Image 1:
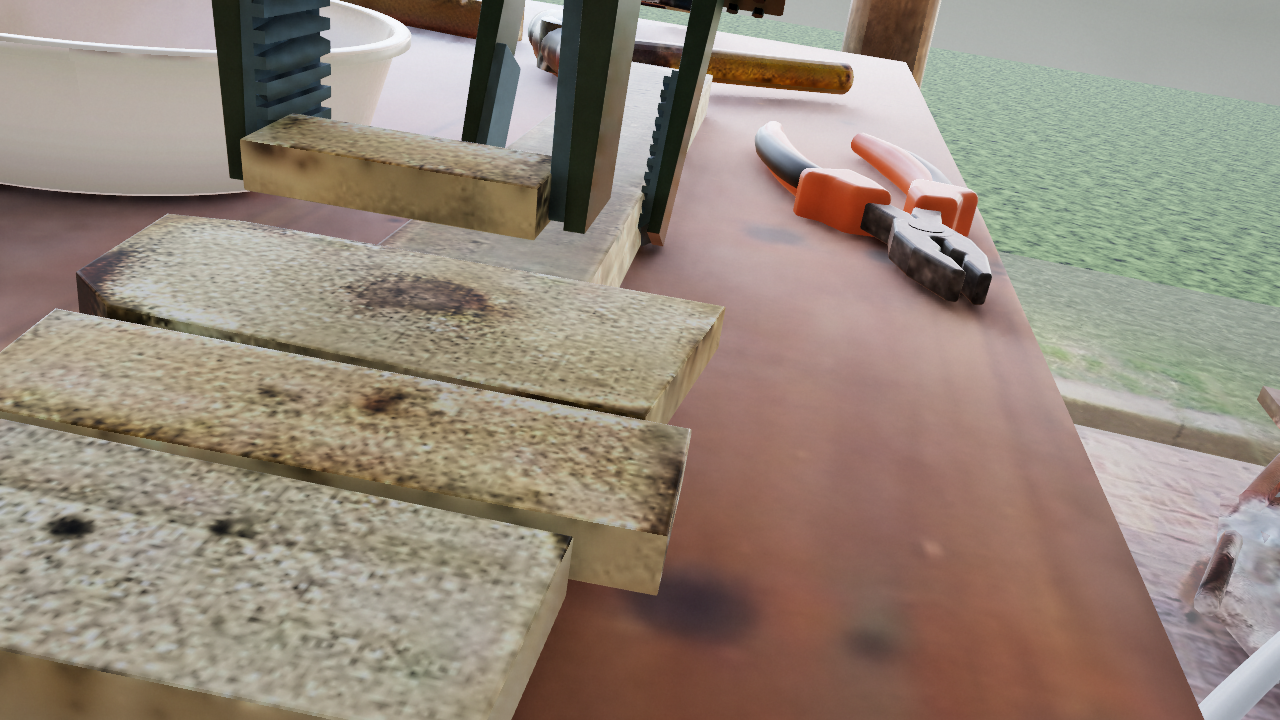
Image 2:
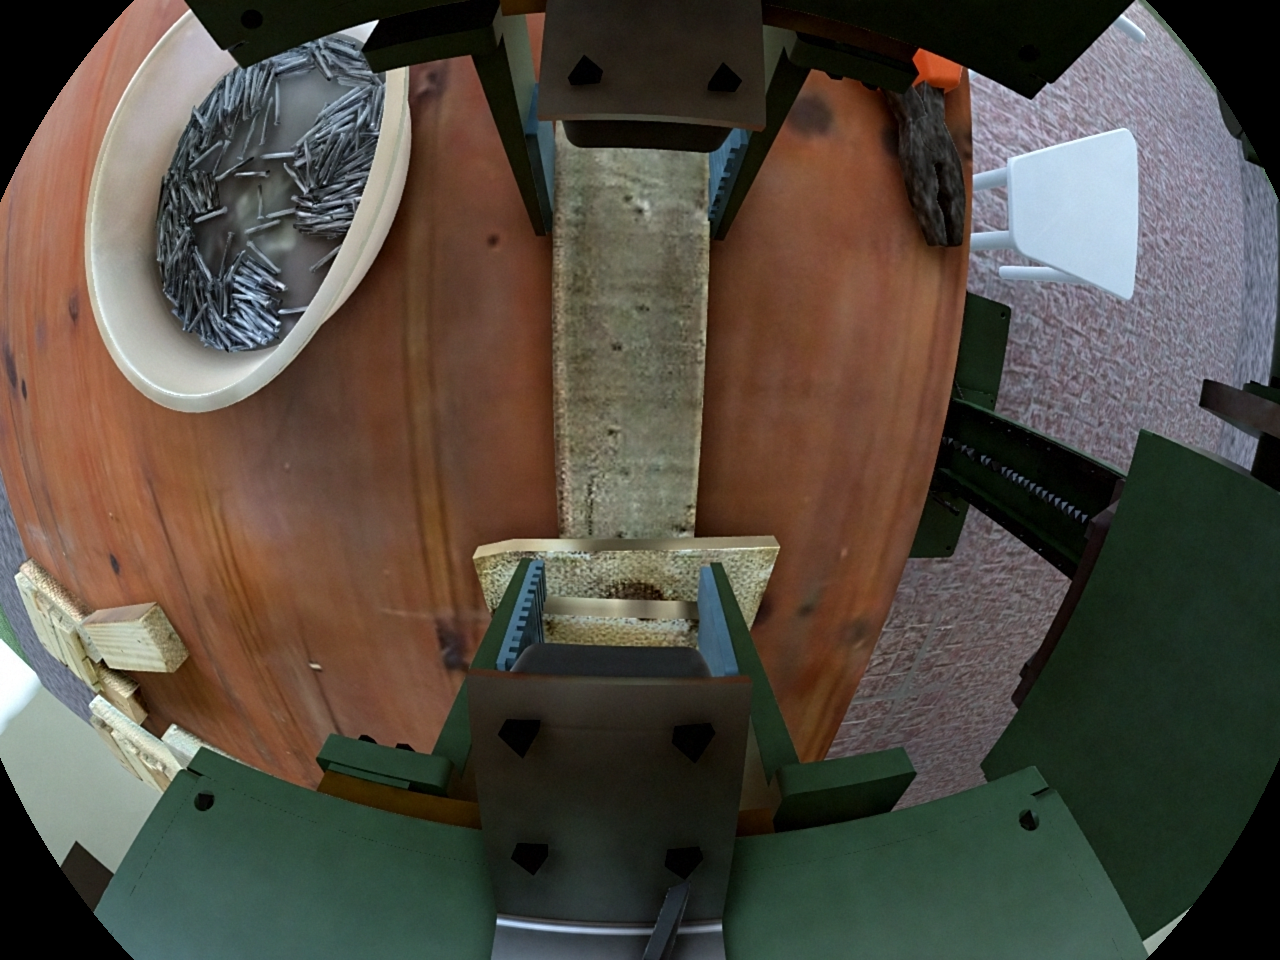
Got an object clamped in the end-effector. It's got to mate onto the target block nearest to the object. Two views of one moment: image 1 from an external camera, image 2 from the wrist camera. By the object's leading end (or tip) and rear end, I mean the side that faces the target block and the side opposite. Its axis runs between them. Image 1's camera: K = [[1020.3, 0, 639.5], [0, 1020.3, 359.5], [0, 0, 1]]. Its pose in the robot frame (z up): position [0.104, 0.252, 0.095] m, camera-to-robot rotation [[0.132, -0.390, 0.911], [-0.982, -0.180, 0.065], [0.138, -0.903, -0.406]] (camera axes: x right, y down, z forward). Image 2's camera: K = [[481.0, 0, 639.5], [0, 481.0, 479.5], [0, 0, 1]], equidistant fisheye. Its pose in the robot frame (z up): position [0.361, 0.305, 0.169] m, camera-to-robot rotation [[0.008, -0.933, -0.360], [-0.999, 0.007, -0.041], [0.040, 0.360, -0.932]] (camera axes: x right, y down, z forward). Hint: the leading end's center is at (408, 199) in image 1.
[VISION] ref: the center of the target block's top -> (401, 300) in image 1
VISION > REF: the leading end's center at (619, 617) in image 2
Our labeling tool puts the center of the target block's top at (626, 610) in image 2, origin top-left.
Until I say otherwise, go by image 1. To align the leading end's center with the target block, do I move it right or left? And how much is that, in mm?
Left, 0.3 mm
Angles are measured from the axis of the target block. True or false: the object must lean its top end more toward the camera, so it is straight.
False
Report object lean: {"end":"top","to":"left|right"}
{"end":"top","to":"left"}
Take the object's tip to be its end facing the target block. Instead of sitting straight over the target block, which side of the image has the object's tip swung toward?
Right
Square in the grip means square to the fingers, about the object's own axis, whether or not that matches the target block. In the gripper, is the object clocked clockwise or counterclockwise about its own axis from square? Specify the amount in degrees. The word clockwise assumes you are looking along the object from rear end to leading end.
Clockwise, 1°
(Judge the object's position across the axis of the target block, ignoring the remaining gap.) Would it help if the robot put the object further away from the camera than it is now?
No
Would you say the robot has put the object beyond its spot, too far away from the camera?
Yes
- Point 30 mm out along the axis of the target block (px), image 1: (409, 120)
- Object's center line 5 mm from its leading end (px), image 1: (407, 170)
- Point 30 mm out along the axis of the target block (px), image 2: (628, 667)
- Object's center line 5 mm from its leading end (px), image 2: (619, 628)
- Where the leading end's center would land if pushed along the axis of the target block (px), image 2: (619, 592)
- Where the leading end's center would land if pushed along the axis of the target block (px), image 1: (404, 282)
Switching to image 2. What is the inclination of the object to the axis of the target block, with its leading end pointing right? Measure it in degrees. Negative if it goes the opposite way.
1
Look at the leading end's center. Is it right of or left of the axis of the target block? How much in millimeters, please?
Left, 2.4 mm
